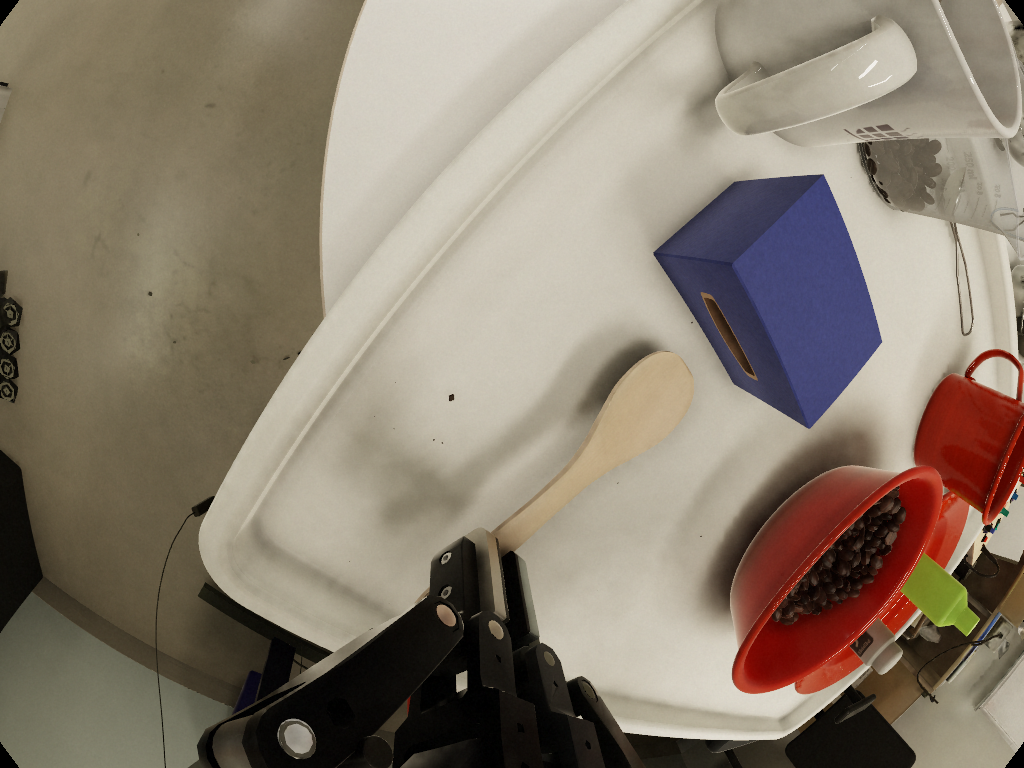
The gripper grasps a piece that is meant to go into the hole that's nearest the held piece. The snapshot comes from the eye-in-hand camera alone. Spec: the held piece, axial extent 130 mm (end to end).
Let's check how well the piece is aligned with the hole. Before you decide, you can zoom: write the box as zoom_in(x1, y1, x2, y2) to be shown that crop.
zoom_in(440, 240, 810, 610)
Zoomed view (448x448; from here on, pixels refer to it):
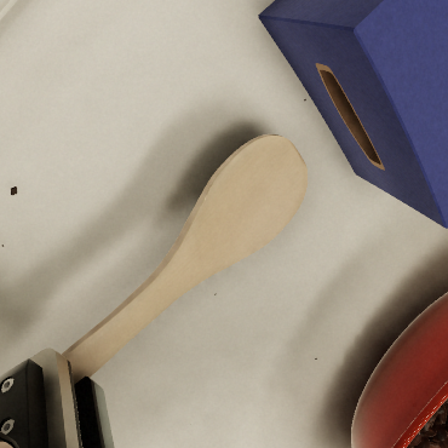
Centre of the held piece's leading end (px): x=297, y=151
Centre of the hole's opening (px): x=349, y=117
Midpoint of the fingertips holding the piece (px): x=52, y=382
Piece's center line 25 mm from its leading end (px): x=238, y=212
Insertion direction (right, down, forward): [0.75, -0.66, -0.11]
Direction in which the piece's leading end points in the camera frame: [0.72, -0.69, 0.02]
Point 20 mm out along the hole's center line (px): x=301, y=163
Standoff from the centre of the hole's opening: 17.7 mm
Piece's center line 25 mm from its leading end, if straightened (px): x=233, y=208
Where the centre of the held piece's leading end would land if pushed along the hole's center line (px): x=339, y=111
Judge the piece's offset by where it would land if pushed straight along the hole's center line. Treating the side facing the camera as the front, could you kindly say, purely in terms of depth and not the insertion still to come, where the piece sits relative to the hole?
Behind it
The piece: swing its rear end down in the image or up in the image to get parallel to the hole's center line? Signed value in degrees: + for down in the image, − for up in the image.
-4
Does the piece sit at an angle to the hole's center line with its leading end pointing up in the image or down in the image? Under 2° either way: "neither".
Up
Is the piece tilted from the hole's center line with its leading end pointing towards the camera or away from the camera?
Away
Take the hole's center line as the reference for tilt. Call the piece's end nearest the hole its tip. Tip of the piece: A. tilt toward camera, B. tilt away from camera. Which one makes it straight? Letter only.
A
